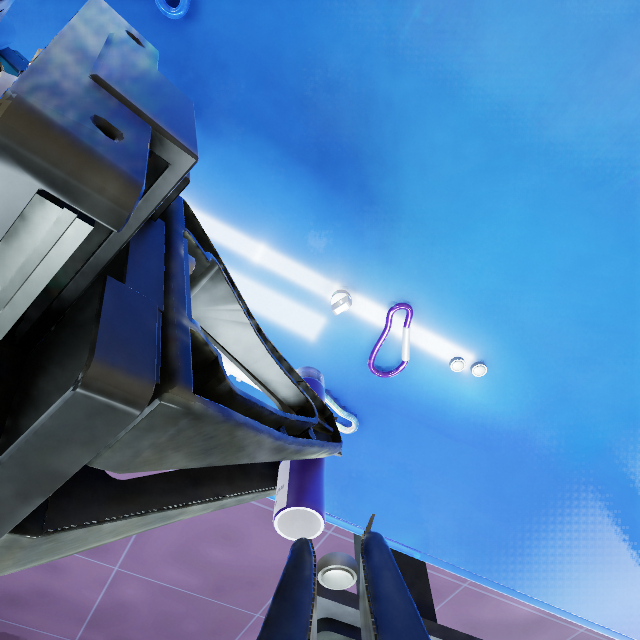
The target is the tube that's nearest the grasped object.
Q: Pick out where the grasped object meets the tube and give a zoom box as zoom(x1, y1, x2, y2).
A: zoom(220, 430, 430, 640)
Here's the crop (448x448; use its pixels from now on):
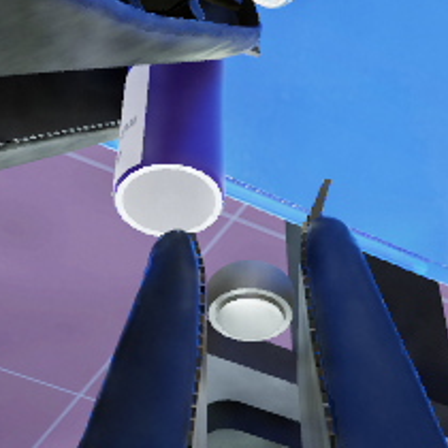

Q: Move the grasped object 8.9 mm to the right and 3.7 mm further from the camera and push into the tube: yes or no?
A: No. That move goes the wrong way. Shift the grasped object 8.9 mm to the left and 3.7 mm further from the camera. Then slide it straight in.

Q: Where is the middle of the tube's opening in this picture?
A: (169, 200)

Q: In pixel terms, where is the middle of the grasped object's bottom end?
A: (249, 286)

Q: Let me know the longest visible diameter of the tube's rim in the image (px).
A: 94 px

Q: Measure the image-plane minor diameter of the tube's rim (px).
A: 63 px

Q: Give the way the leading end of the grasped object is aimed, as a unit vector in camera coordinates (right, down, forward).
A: [0.02, -0.46, 0.89]

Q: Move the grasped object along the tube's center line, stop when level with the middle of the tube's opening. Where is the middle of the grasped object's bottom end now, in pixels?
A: (248, 181)

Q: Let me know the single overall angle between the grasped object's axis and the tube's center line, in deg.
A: 1°
